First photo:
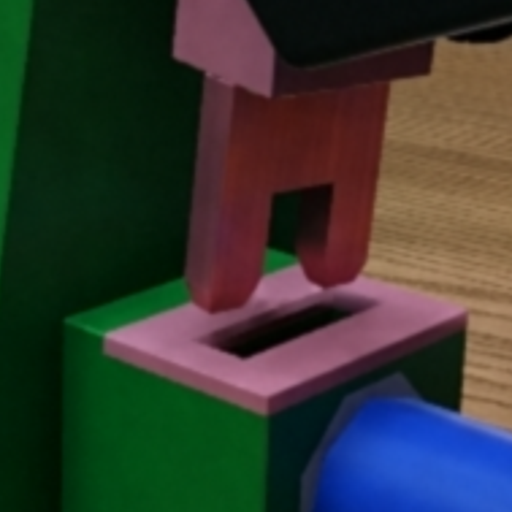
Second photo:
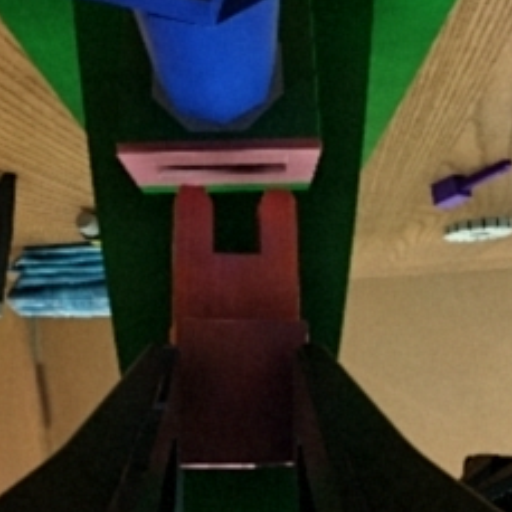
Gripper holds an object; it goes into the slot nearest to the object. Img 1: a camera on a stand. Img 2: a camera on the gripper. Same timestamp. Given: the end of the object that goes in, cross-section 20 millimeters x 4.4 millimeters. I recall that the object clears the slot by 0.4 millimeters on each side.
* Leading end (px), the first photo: (274, 294)
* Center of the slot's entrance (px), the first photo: (290, 320)
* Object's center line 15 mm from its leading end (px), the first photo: (291, 148)
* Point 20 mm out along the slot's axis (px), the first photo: (299, 124)
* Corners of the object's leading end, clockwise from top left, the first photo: (184, 304), (335, 271), (361, 284), (209, 319)
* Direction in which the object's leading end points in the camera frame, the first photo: [-0.06, 0.95, 0.31]
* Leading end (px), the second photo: (234, 188)
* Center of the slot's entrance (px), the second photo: (221, 169)
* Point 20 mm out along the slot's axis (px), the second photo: (222, 288)
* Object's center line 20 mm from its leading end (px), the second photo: (235, 306)
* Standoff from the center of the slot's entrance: 3.2 mm
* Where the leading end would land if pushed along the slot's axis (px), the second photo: (234, 170)
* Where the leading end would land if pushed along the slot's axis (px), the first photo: (273, 325)
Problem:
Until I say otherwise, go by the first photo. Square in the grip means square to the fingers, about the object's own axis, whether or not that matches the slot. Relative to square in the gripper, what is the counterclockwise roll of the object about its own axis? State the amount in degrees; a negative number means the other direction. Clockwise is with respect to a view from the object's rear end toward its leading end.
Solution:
-8
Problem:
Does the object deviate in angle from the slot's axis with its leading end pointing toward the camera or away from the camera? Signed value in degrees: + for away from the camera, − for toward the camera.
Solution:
3
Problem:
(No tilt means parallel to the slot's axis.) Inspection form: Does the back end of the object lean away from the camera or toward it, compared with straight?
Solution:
The back end leans 3° toward the camera.
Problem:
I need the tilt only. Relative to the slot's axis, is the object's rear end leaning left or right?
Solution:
Right
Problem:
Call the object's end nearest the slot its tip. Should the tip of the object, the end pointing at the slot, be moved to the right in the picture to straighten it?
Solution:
Yes
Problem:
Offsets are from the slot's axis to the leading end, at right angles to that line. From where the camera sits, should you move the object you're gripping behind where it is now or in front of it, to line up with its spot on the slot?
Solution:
Behind
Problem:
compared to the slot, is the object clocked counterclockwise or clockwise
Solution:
clockwise
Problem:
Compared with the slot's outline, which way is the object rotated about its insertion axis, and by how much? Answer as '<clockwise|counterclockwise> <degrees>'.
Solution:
clockwise 10
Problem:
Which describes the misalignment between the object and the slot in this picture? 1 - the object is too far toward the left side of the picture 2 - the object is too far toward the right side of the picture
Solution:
1
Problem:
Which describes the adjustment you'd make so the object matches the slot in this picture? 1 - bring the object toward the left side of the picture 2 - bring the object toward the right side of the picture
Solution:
2
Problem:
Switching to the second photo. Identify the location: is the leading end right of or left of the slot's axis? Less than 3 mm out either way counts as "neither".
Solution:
neither
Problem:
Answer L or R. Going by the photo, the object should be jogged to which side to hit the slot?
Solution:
L
